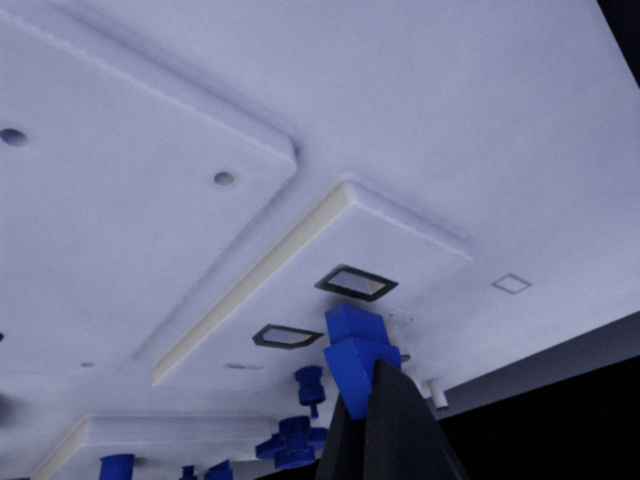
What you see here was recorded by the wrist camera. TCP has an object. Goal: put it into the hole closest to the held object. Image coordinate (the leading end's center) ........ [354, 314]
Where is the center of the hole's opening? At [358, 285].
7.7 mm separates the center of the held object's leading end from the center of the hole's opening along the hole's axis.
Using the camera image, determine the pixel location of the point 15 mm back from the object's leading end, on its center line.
[367, 368]

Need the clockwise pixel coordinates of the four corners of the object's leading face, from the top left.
[324, 312], [342, 302], [382, 315], [365, 323]

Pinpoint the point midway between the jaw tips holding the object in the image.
[380, 376]

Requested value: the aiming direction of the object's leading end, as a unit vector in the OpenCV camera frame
[-0.17, -0.81, 0.56]

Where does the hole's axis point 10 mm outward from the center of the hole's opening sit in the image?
[366, 316]

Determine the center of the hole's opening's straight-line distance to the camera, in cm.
10.6 cm

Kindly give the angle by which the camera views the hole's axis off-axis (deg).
61°

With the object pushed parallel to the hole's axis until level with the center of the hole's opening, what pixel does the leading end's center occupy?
[348, 290]

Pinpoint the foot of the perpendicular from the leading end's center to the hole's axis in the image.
[364, 309]

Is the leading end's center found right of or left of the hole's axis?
left

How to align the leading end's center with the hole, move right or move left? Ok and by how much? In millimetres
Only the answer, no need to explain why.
right, 3 mm

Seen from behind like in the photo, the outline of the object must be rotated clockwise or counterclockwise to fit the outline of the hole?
counterclockwise

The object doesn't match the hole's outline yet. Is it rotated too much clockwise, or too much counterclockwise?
It's rotated too much clockwise.

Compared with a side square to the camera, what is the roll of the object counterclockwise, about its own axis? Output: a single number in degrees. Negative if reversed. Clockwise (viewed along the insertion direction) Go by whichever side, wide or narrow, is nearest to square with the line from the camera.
34

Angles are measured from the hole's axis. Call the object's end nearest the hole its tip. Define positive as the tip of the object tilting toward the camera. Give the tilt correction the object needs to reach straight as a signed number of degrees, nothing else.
-3

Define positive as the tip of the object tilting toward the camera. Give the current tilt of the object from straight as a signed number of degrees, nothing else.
3
